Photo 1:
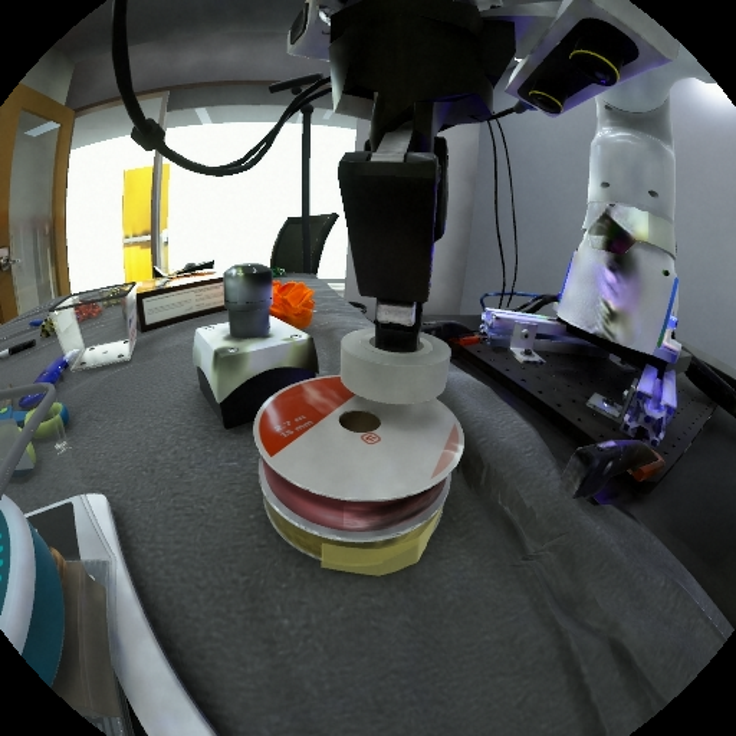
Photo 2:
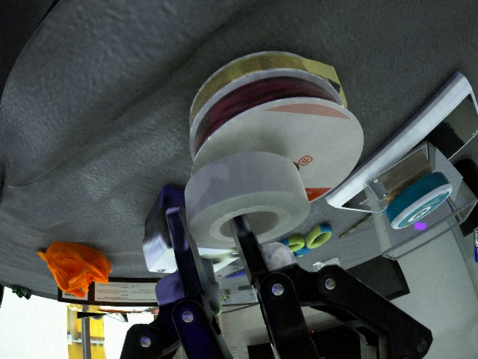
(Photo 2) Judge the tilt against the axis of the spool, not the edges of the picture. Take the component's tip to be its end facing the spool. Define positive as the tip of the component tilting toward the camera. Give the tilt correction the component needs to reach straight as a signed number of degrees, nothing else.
-1.5

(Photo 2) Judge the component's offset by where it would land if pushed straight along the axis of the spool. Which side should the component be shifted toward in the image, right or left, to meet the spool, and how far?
Right, 21.8 mm

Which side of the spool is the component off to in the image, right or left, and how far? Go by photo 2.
Left, 21.8 mm

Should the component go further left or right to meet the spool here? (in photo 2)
right

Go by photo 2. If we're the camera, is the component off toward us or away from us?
toward us

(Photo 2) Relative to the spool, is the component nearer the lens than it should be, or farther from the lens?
Nearer

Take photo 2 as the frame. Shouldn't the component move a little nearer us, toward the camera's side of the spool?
No
